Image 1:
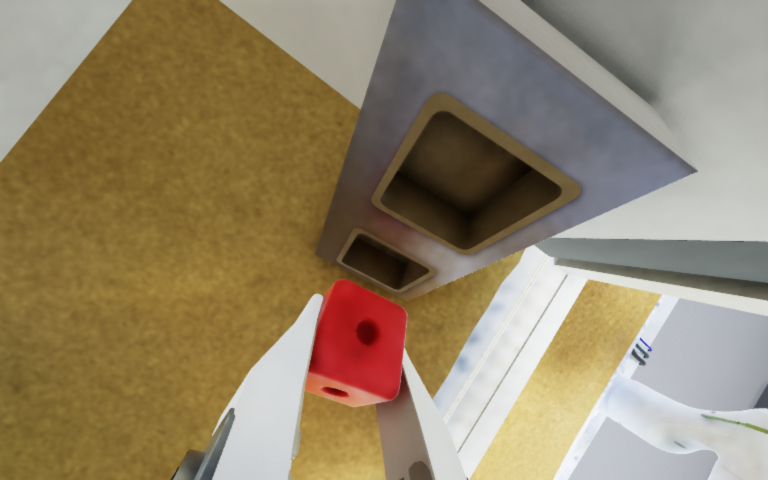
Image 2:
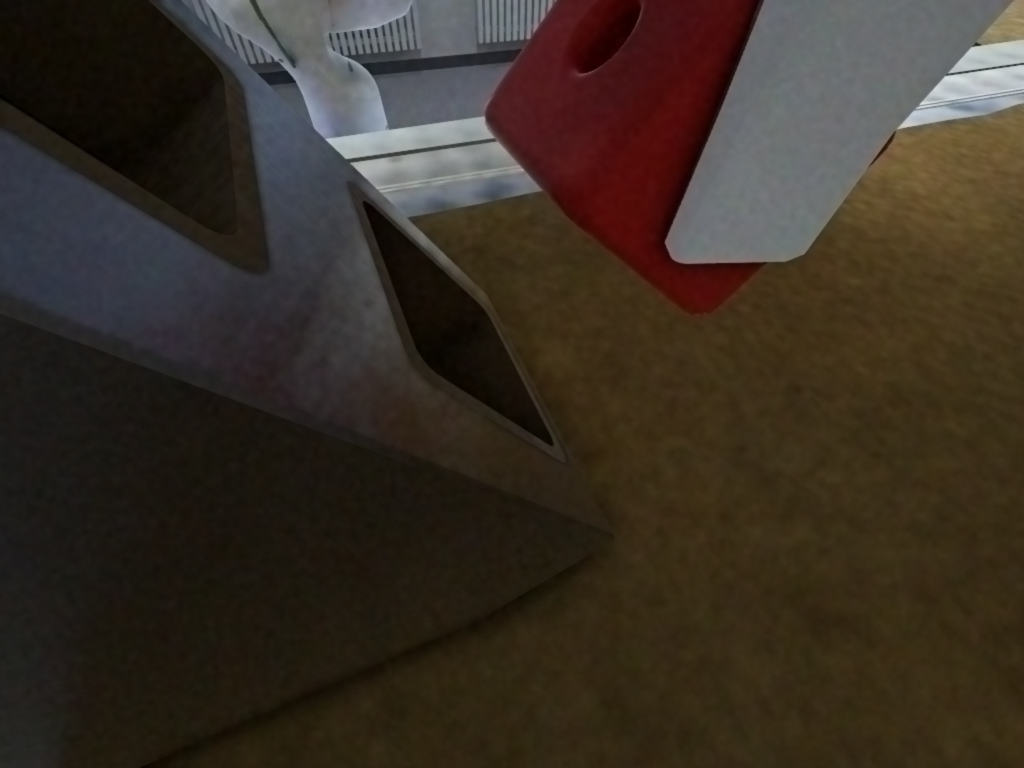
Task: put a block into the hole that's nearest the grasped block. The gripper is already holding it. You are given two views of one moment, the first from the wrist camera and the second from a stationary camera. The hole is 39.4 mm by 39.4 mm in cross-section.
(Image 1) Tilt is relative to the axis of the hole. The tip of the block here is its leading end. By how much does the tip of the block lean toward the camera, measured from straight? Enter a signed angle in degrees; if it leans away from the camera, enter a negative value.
-12.5°
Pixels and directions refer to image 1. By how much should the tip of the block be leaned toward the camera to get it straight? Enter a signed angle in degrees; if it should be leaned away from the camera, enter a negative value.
12.5°
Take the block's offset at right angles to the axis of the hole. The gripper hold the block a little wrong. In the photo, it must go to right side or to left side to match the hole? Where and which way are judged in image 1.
Right side
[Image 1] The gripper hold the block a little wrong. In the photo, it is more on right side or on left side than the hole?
Left side
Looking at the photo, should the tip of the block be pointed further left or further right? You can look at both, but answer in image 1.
It should be pointed further right.
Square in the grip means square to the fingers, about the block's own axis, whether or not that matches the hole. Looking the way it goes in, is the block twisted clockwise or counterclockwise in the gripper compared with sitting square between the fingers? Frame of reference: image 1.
It's twisted counterclockwise in the gripper.
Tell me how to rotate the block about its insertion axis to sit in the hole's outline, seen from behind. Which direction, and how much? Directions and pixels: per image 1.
Counterclockwise, 5.1 degrees
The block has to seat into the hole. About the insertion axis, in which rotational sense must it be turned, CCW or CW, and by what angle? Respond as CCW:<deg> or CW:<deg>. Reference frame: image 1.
CCW:5.1
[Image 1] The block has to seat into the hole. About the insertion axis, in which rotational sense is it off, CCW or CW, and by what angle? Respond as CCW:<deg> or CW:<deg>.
CW:5.1
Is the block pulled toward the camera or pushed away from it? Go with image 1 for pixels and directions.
pulled
